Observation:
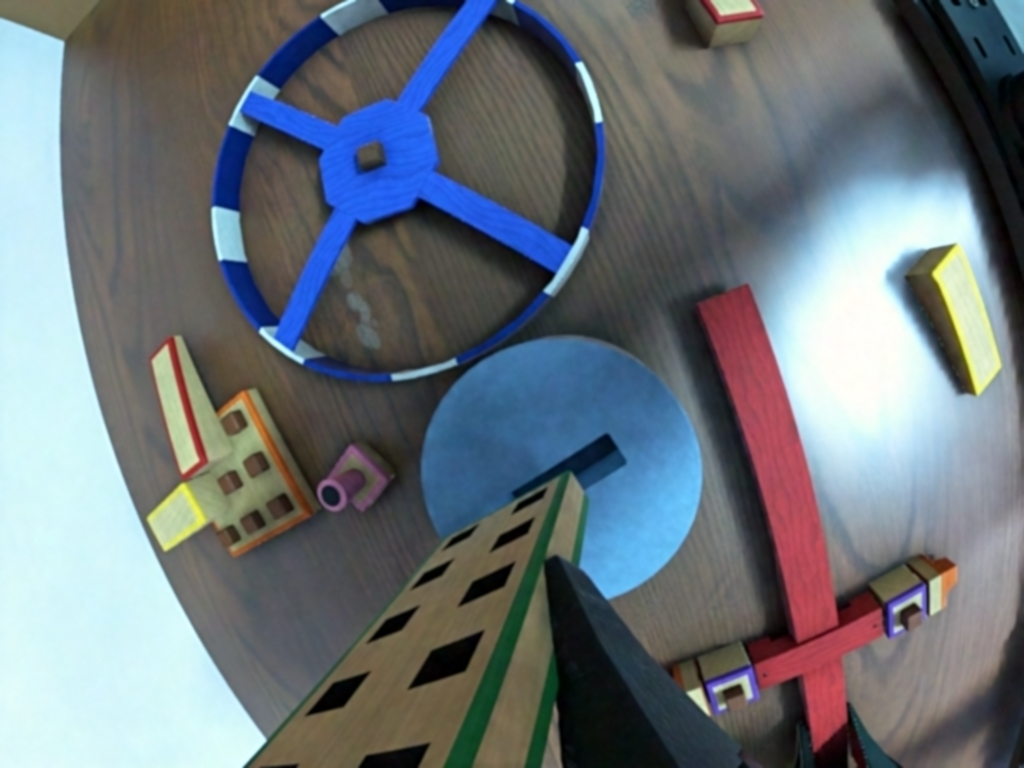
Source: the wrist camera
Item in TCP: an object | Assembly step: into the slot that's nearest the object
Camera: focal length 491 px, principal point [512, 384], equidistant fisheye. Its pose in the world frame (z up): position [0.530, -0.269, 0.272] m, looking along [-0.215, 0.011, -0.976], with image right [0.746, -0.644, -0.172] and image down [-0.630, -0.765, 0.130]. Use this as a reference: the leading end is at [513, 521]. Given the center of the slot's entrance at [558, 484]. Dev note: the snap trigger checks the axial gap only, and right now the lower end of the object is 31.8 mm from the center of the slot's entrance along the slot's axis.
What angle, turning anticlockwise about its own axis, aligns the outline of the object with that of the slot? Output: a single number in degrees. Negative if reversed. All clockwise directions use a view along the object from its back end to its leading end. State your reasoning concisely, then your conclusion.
Across its leading end, its midline runs from [503, 505] to [523, 537]
Matched to the slot, that would run from [502, 506] to [524, 536]
So it's rolled about 2° clockwise
Answer: 2
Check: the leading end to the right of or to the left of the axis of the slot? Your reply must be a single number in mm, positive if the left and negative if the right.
13.1
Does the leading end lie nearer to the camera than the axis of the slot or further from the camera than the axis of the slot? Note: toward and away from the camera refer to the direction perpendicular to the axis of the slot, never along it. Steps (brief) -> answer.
Leading end at [513, 521], slot at [558, 484]
Gap along the axis ≈ 31.8 mm
Pushed straight in, it lands at [524, 494]
Its miss has a component of 20.0 px further from the camera
Scale that way ≈ 2.0 px/mm
Offset = 20.0 / 2.0 = 10.0 mm
Answer: further
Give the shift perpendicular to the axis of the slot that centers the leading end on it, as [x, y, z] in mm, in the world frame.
[15.5, -5.7, 0.0]
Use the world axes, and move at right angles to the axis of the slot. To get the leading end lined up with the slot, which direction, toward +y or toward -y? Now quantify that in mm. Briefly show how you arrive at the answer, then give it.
Move to the right ≈ 13.1 mm, along [0.54, -0.84, 0.00]
Move further from the camera ≈ -10.0 mm, along [-0.84, -0.54, 0.00]
y: 13.1 × -0.84 + -10.0 × -0.54 = -5.6 mm
Answer: -y, 5.6 mm
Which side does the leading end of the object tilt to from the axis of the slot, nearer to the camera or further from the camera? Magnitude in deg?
further, 1°
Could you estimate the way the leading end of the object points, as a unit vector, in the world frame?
[0.00, -0.04, -1.00]
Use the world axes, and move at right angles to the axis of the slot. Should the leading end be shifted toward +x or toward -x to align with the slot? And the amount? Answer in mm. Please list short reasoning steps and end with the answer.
Move to the right ≈ 13.1 mm, along [0.54, -0.84, 0.00]
Move further from the camera ≈ -10.0 mm, along [-0.84, -0.54, 0.00]
x: 13.1 × 0.54 + -10.0 × -0.84 = 15.5 mm
Answer: +x, 15.5 mm
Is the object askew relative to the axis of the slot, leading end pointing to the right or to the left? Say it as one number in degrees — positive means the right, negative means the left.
2
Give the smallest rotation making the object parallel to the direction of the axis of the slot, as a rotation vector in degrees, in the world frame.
[2, 0, 0]
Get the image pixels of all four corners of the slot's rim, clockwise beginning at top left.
[491, 504], [607, 431], [628, 463], [512, 532]
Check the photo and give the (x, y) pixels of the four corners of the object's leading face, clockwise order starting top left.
[442, 538], [570, 468], [590, 501], [462, 567]
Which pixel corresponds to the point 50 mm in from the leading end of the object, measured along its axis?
[482, 578]
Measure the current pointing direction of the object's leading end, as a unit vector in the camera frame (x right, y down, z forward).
[0.20, -0.10, 0.98]
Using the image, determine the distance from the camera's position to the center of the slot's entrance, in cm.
22.8 cm
